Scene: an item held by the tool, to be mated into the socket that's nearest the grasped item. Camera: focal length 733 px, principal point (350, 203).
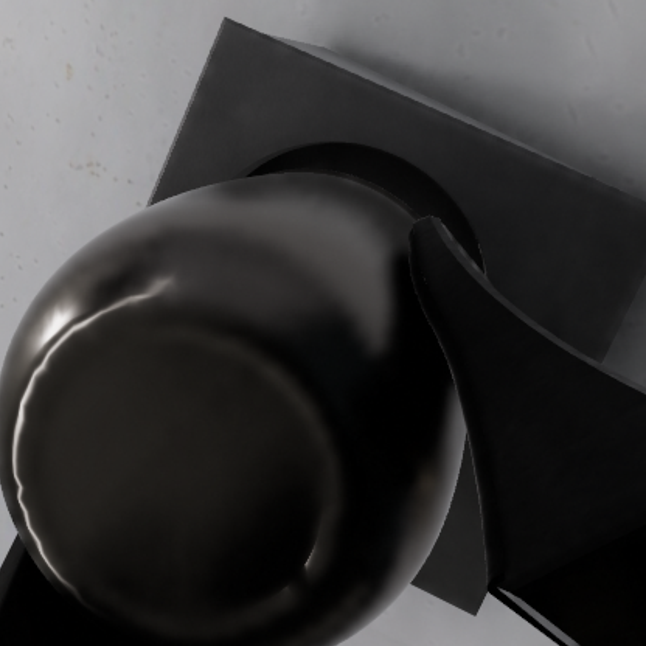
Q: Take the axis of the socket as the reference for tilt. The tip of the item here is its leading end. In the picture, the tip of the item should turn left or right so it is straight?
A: left

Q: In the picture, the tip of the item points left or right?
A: right

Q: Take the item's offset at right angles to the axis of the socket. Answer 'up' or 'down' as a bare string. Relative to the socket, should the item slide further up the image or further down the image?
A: up

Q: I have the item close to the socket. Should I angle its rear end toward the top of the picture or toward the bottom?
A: Top

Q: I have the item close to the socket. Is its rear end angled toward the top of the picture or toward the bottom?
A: Bottom

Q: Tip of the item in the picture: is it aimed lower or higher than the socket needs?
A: higher

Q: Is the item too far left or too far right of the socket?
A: left

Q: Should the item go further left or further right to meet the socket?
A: right

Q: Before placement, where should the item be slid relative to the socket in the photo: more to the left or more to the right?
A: It should be slid more to the right.
